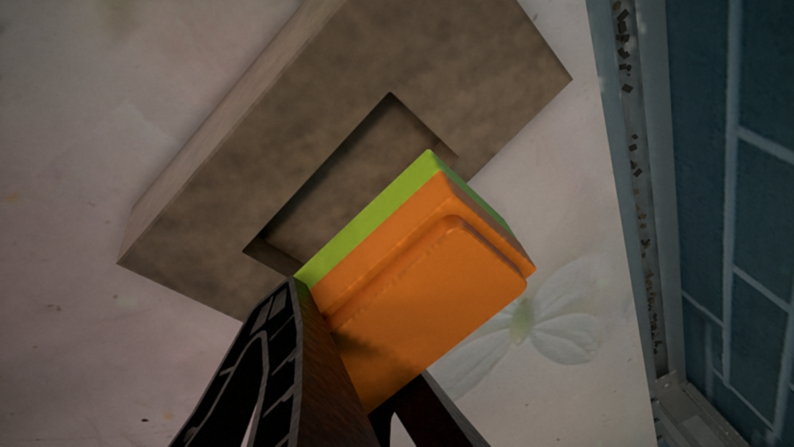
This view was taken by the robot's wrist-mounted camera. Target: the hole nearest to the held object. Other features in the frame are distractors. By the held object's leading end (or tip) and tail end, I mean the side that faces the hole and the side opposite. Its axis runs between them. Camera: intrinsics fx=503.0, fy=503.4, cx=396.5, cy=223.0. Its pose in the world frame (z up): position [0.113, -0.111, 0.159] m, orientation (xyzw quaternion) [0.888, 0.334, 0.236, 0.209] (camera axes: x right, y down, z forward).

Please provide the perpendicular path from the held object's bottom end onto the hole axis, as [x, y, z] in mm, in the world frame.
[-2.0, 1.4, 0.0]

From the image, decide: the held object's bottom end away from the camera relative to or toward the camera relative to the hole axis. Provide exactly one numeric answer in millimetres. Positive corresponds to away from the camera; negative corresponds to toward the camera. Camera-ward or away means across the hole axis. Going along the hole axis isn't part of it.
2.4

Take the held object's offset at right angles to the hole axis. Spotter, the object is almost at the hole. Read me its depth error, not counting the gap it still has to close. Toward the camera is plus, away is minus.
-2.4 mm

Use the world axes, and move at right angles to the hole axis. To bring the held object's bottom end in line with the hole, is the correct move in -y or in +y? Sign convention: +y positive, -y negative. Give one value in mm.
1.4

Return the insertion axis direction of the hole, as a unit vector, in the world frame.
[0.00, 0.00, -1.00]

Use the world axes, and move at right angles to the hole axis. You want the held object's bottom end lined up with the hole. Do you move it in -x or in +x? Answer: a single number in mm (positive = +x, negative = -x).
-2.0

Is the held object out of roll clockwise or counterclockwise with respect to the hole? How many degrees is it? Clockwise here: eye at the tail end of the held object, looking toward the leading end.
0 deg

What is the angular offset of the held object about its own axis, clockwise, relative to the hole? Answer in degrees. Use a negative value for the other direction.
0

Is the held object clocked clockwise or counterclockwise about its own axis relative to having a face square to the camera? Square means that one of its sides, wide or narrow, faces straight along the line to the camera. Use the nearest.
Counterclockwise

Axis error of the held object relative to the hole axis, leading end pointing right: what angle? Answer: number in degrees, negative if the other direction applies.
5

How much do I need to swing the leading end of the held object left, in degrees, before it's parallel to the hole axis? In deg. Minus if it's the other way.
5
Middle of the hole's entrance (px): (351, 203)
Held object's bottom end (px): (377, 268)
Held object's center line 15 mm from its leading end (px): (387, 309)
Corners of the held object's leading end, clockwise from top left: (249, 316), (428, 147), (505, 220), (337, 362)
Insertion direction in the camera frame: [-0.28, -0.53, 0.80]
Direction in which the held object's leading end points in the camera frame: [-0.19, -0.55, 0.81]
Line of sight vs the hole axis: 33 deg
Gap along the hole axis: 29.1 mm
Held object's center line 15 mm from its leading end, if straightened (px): (393, 307)
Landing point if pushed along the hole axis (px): (353, 210)
